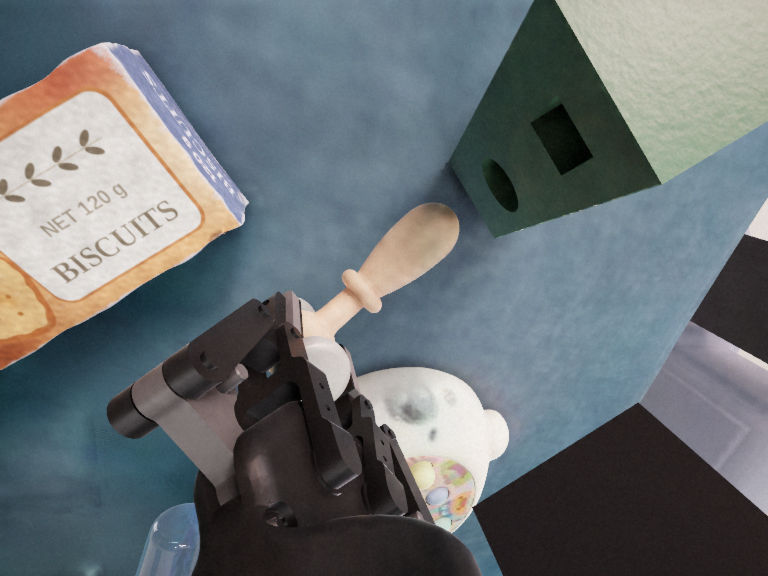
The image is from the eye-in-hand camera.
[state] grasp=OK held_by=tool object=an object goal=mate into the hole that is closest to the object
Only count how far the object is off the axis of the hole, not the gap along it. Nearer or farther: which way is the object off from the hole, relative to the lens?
Farther
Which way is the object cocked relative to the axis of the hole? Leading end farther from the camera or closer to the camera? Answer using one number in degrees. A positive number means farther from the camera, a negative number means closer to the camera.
+10.3
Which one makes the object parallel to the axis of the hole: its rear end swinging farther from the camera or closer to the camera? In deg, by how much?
farther, 10.3 degrees
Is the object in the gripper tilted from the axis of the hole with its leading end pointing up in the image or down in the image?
up
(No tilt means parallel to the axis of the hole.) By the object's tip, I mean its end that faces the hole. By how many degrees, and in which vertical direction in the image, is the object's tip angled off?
9.2° up
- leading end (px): (452, 212)
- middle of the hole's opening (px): (499, 185)
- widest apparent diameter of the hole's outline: 61 px
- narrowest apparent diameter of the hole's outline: 22 px
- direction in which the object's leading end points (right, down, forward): [0.75, -0.65, 0.13]
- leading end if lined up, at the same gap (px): (454, 213)
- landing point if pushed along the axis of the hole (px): (496, 185)
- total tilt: 13.8 degrees
